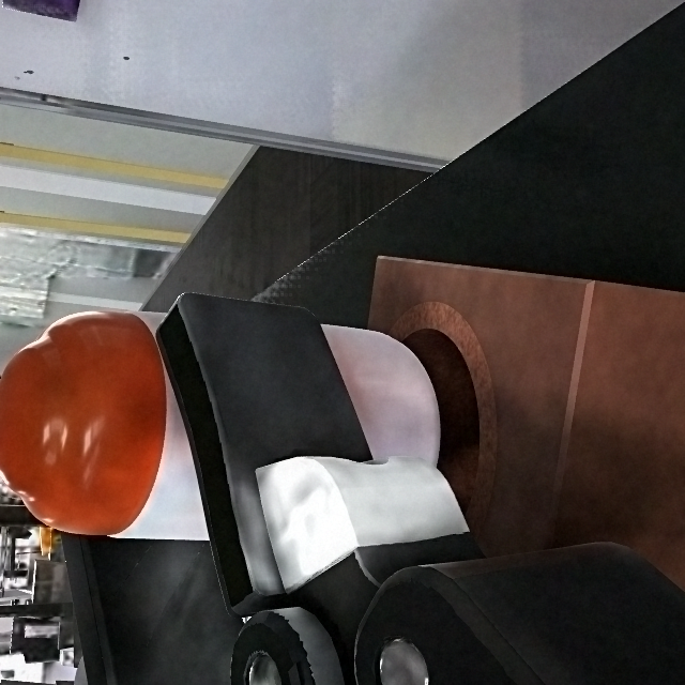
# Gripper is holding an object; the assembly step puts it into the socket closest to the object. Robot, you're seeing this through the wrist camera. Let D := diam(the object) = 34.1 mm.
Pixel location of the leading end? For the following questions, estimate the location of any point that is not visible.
(375, 434)

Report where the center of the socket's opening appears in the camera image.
(419, 438)

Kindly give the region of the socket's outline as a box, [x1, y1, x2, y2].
[372, 328, 479, 553]

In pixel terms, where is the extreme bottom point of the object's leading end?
(371, 532)

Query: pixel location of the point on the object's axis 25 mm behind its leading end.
(250, 428)

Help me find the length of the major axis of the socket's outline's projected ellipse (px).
226

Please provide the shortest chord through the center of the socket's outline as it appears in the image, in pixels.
107

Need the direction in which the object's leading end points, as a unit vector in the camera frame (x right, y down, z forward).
[0.76, 0.11, 0.64]

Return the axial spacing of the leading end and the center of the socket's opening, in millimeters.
8.3

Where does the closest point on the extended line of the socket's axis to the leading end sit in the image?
(375, 437)

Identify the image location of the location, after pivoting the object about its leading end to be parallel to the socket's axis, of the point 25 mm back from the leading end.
(229, 428)

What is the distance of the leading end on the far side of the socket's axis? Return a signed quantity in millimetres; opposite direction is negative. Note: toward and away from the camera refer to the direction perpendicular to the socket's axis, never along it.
-0.2

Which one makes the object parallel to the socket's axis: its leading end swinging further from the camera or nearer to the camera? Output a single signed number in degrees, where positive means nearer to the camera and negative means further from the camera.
17

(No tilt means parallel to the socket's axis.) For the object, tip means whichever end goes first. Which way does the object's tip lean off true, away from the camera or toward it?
Away
